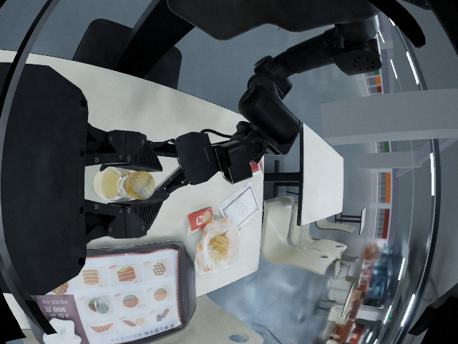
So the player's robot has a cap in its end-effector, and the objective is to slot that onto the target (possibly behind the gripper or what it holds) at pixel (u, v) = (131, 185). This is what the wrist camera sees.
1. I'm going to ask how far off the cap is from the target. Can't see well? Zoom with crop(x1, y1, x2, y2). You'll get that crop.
crop(90, 140, 190, 240)
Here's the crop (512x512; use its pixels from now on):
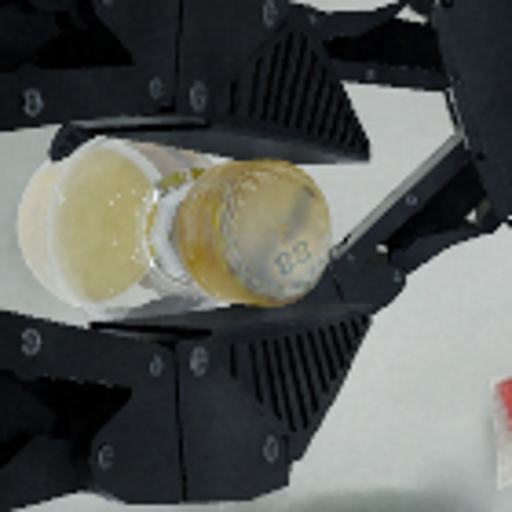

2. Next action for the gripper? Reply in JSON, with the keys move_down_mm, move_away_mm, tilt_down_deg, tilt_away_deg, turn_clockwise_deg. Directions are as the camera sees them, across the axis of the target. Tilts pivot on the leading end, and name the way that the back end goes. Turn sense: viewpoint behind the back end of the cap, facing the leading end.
{"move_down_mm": 1.0, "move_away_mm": 0.2, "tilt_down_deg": 1, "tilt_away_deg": -15, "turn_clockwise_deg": 0}

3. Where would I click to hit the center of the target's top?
[211, 235]

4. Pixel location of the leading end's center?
[236, 232]

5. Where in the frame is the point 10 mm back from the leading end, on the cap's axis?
[261, 232]

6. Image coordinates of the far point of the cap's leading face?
[291, 235]

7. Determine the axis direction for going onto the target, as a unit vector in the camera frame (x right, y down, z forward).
[-0.72, 0.05, 0.70]

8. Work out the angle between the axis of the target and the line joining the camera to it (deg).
17

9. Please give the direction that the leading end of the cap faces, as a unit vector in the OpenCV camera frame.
[-0.87, 0.04, 0.49]

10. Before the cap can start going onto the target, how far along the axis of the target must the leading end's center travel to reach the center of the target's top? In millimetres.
Can't tell exactly from this far: roughly 4 to 29 mm. A closer look would settle it.

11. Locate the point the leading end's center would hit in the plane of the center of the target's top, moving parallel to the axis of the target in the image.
[211, 231]

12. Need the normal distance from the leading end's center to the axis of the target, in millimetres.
1
